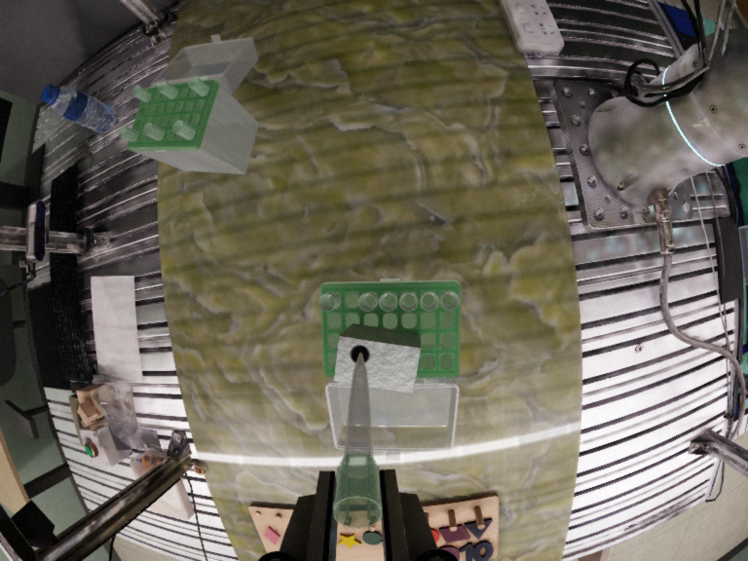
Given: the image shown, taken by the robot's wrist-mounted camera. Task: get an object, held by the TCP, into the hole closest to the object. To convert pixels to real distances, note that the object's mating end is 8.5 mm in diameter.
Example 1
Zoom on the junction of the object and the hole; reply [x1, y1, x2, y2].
[300, 310, 400, 410]
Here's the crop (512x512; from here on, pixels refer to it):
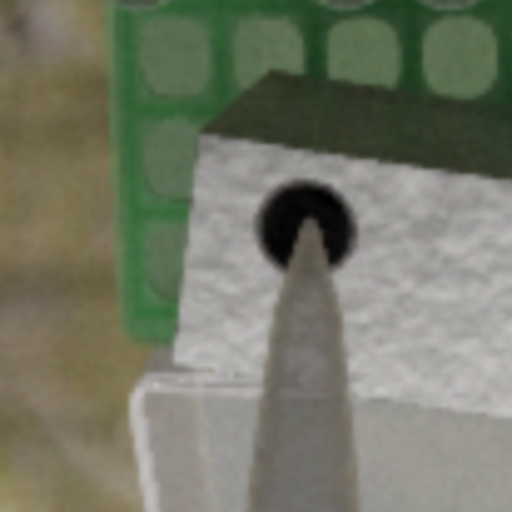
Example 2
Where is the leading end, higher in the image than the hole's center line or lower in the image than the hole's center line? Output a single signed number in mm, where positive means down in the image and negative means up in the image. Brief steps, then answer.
Leading end at (309, 223), hole at (305, 229)
Gap along the axis ≈ 2.3 mm
Pushed straight in, it lands at (312, 219)
Its miss has a component of 10.4 px up in the image
Scale that way ≈ 6.95 px/mm
Offset = 10.4 / 6.95 = 1.5 mm
Answer: -1.5
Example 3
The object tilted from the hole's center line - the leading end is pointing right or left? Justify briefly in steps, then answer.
Leading end at (309, 223)
50 mm back along its center line: (306, 369)
If it were straight, that would be at (241, 329)
The difference has a component of 63.5 px right
At about 9.01 px/mm, that's 63.5 / 9.01 = 7.0 mm
Its back end leans asin(7.0 / 50) = 8° that way, so its leading end points left
Answer: Left
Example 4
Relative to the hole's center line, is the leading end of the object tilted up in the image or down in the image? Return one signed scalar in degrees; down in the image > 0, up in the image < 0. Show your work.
Leading end at (309, 223)
50 mm back along its center line: (306, 369)
If it were straight, that would be at (241, 329)
The difference has a component of 39.1 px down in the image
At about 8.58 px/mm, that's 39.1 / 8.58 = 4.6 mm
Its back end leans asin(4.6 / 50) = 5° that way, so its leading end points up in the image
Answer: -5
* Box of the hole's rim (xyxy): [260, 185, 351, 273]
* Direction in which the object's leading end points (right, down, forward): [-0.03, -0.11, 0.99]
